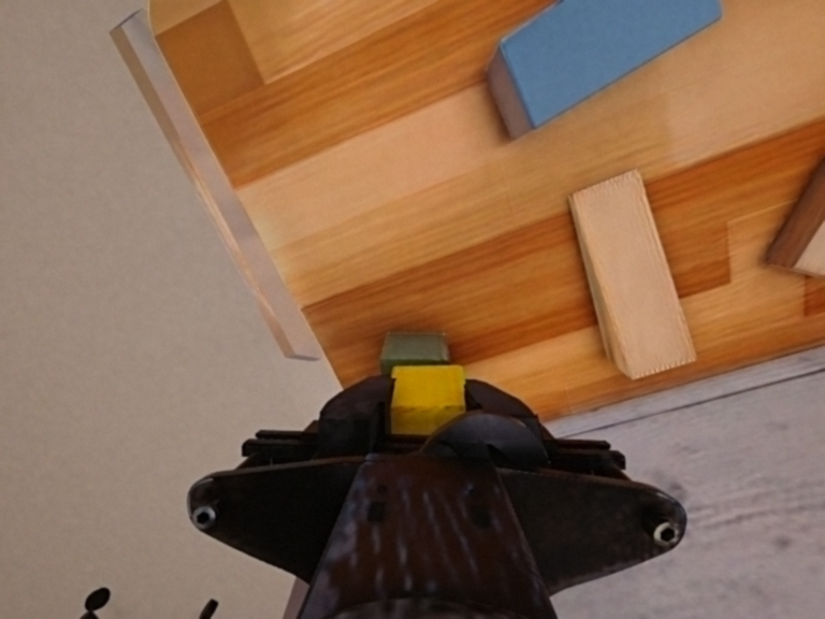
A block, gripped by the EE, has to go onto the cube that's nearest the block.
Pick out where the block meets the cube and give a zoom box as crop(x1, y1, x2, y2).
crop(320, 310, 500, 490)
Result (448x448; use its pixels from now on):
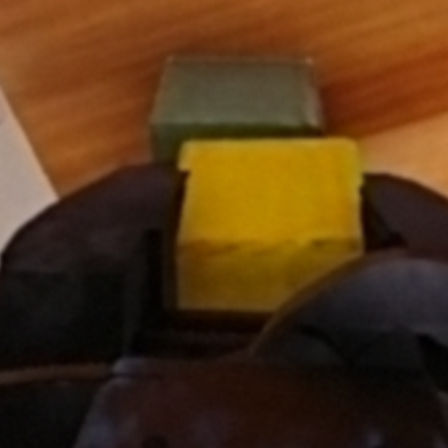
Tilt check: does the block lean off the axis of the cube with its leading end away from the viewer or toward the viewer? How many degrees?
Toward, 1 deg
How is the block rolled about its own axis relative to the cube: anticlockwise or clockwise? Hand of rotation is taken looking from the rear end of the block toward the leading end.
Anticlockwise
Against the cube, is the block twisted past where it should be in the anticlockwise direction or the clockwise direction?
anticlockwise
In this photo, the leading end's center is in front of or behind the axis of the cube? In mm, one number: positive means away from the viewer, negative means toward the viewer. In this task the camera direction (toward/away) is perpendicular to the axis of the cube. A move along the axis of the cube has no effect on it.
0
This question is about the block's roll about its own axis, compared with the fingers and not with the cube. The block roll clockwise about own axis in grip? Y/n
No
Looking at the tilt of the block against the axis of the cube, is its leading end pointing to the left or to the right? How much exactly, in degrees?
Right, 1 deg
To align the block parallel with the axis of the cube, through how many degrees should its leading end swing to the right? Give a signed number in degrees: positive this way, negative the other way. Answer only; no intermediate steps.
-1
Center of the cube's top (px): (236, 195)
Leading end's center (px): (270, 209)
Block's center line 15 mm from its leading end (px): (270, 266)
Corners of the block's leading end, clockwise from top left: (181, 138), (355, 134), (355, 277), (192, 279)
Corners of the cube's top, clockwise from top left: (147, 121), (324, 122), (320, 265), (155, 263)
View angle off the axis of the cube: 33 deg
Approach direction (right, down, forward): [0.03, -0.33, 0.94]
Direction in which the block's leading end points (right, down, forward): [0.04, -0.35, 0.94]
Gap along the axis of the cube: 5 mm
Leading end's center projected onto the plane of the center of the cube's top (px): (270, 194)
